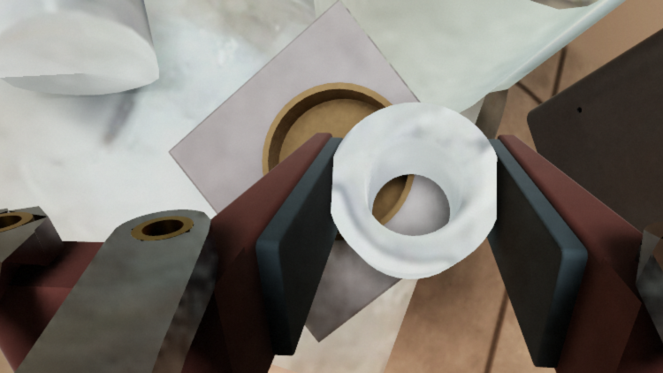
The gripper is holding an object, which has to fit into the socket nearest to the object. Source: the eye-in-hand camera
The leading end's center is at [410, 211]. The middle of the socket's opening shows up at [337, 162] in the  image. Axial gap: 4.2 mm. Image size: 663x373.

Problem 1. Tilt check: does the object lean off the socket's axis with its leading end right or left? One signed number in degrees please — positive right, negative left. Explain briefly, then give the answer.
Leading end at [410, 211]
20 mm back along its center line: [412, 194]
If it were straight, that would be at [410, 210]
The difference has a component of 2.2 px right
At about 4.28 px/mm, that's 2.2 / 4.28 = 0.5 mm
Its rear end leans asin(0.5 / 20) = 1° that way, so its leading end points left
So: -1
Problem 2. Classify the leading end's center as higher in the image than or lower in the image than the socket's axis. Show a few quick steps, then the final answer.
Leading end at [410, 211], socket at [337, 162]
Gap along the axis ≈ 4.2 mm
Pushed straight in, it lands at [410, 212]
Its miss has a component of 50.0 px down in the image
Scale that way ≈ 3.44 px/mm
Offset = 50.0 / 3.44 = 14.5 mm
So: lower
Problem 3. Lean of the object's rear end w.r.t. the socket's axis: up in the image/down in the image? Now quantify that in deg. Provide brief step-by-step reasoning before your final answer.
Leading end at [410, 211]
20 mm back along its center line: [412, 194]
If it were straight, that would be at [410, 210]
The difference has a component of 16.3 px up in the image
At about 4.29 px/mm, that's 16.3 / 4.29 = 3.8 mm
Its rear end leans asin(3.8 / 20) = 11° that way, so its leading end points down in the image
So: 11° up
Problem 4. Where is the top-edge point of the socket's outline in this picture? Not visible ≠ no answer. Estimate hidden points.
[337, 88]
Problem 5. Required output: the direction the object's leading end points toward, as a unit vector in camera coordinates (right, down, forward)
[0.06, 0.10, 0.99]
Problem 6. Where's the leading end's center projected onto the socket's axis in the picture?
[334, 160]
